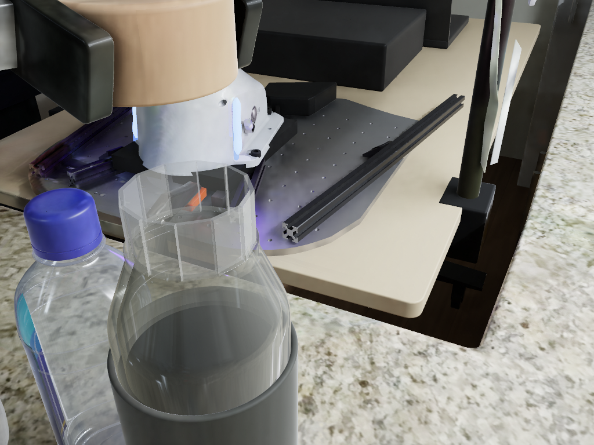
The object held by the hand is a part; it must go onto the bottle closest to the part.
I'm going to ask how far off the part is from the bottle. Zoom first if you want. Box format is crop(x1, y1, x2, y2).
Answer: crop(0, 0, 360, 360)
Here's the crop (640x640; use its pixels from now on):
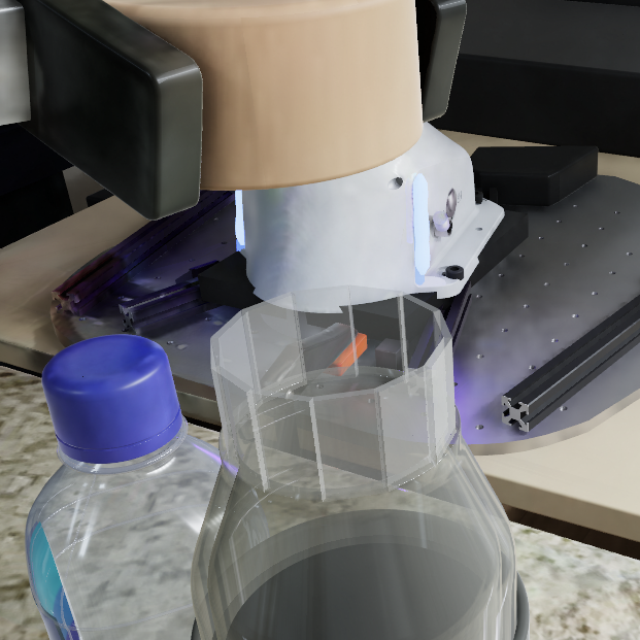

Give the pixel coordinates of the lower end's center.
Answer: [270, 138]

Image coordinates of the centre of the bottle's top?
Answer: [331, 336]

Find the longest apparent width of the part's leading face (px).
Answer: 315

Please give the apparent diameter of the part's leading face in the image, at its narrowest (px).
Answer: 93

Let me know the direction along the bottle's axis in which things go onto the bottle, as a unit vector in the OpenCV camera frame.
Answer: [0.00, 0.85, 0.53]

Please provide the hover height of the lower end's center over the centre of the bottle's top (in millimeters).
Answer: 33.9

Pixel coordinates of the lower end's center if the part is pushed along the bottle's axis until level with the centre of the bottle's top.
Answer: [297, 334]

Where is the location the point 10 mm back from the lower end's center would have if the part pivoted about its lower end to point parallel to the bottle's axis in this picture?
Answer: [261, 72]

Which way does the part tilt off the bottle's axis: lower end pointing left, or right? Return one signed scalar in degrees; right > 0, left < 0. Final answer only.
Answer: 0

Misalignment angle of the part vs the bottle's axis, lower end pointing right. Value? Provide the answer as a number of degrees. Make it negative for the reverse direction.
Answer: 0

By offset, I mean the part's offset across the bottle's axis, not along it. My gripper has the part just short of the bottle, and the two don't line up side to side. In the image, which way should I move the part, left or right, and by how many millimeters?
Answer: Right, 5.6 mm

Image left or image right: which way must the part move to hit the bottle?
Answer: Image right

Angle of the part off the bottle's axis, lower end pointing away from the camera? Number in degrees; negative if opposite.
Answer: -1

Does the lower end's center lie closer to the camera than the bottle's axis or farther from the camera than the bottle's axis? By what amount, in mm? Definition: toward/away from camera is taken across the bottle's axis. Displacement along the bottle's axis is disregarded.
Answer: 2.4 mm farther

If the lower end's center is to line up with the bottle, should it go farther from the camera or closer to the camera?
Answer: Closer
